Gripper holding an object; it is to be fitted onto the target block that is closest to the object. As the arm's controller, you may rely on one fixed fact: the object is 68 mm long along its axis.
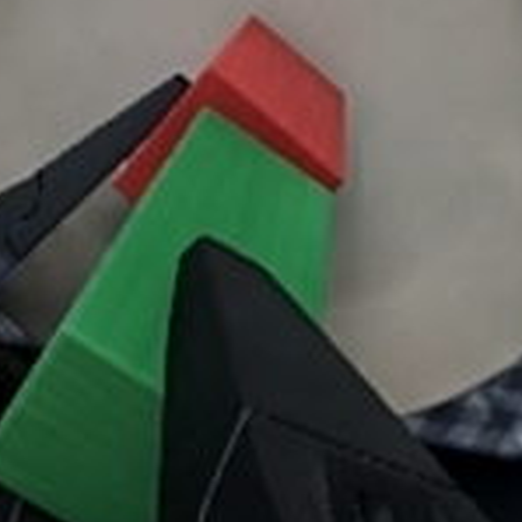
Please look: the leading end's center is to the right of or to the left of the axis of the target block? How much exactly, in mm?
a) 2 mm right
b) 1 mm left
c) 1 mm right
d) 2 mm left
a
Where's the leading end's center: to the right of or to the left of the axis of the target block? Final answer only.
right
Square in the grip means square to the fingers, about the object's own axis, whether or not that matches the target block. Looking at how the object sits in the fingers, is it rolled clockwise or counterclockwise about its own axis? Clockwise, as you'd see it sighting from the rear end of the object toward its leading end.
counterclockwise
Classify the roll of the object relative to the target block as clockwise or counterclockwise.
counterclockwise
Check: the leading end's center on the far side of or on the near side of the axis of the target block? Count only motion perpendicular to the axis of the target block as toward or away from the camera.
far side
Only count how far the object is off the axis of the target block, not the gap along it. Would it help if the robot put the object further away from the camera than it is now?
No
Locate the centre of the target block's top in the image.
(223, 183)
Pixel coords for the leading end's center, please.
(229, 204)
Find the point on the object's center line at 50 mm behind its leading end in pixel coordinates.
(163, 374)
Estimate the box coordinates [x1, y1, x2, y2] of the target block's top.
[108, 64, 347, 287]
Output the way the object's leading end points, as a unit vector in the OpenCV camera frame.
[0.24, -0.52, 0.82]
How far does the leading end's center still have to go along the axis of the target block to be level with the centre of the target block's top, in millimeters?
1 mm
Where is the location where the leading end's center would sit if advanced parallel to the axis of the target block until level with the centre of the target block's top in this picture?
(230, 201)
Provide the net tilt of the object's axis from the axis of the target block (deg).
0 degrees
